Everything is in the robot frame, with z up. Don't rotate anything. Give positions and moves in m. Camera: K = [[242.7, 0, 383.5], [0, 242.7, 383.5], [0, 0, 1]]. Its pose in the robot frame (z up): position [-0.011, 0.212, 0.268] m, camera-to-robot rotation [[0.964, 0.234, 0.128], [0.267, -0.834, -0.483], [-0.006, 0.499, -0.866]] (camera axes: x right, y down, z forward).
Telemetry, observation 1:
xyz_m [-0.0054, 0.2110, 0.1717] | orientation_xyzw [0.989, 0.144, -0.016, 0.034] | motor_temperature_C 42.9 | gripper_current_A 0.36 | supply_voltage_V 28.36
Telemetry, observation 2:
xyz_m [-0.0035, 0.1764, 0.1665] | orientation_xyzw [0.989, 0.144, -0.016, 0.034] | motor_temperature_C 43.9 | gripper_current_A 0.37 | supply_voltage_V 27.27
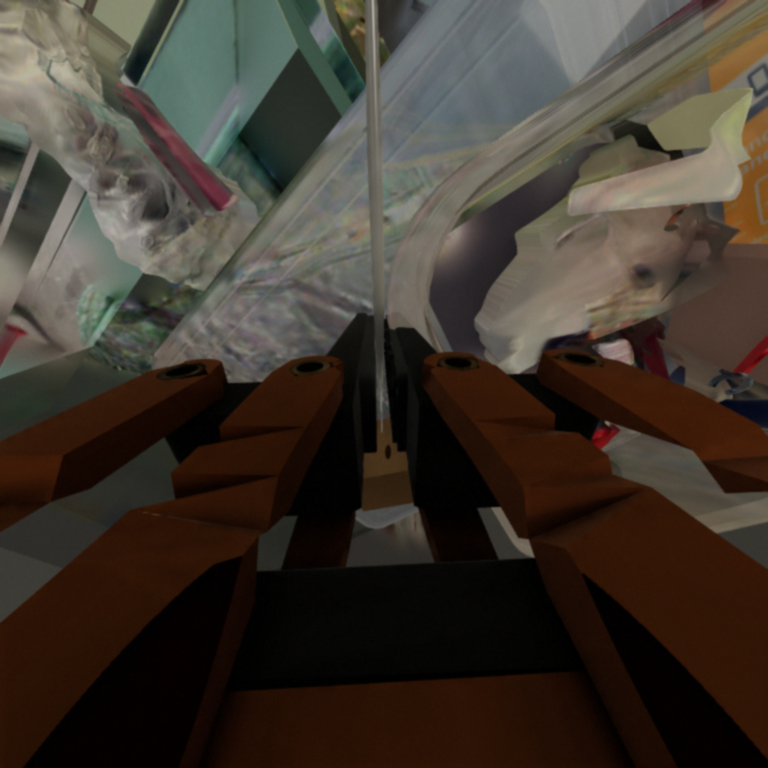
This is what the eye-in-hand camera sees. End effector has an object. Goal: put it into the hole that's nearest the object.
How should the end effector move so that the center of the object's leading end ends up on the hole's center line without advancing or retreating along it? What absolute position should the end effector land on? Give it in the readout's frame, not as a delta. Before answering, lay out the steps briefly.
Now at [-0.0035, 0.1764, 0.1665]
Move by [0.0003, -0.0004, 0.0023]
x: -0.0035 + 0.0003 = -0.0032
y: 0.1764 - 0.0004 = 0.1760
z: 0.1665 + 0.0023 = 0.1688
=> [-0.0032, 0.1760, 0.1688]

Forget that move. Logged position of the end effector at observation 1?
[-0.0054, 0.2110, 0.1717]

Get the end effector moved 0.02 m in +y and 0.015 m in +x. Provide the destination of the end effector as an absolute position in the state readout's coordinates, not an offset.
[0.0115, 0.1964, 0.1665]

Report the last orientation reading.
[0.989, 0.144, -0.016, 0.034]
